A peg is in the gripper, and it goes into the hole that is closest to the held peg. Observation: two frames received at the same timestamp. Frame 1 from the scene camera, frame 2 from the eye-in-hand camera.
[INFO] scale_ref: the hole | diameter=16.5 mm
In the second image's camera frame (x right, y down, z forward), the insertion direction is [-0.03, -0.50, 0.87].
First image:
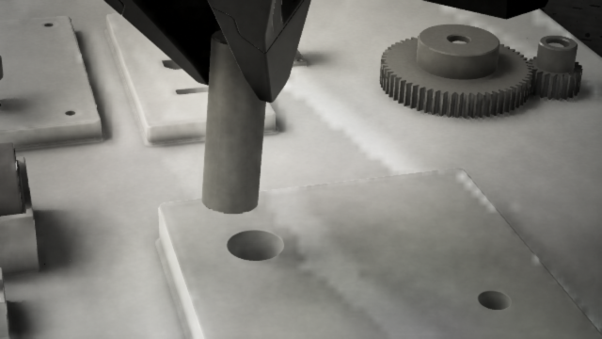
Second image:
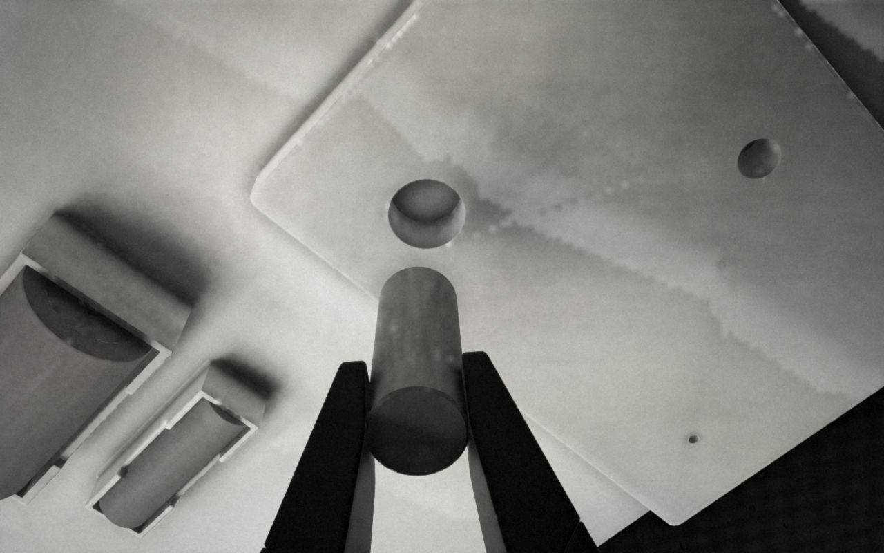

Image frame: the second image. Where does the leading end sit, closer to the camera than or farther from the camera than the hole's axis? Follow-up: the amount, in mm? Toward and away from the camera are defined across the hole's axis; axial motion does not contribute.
10.6 mm farther
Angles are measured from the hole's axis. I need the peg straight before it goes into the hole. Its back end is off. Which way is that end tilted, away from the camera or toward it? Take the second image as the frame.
Toward the camera.
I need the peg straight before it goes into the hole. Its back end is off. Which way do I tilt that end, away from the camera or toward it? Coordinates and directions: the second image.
Away from the camera.
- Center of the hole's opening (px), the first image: [255, 244]
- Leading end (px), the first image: [229, 202]
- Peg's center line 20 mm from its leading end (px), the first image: [234, 137]
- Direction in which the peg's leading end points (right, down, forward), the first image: [-0.09, 0.92, 0.38]
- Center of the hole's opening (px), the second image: [426, 215]
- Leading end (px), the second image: [418, 301]
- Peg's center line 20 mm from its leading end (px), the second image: [417, 346]
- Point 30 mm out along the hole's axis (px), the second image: [429, 284]
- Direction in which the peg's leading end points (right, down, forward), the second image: [-0.02, -0.38, 0.92]
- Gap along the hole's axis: 19.2 mm
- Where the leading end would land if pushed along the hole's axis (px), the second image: [417, 257]
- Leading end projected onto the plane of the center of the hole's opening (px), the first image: [229, 259]
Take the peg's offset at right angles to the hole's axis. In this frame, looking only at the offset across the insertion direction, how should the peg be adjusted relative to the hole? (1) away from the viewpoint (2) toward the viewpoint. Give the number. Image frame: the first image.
1
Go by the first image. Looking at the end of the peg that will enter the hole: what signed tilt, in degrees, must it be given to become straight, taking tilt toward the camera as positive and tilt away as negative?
-7°
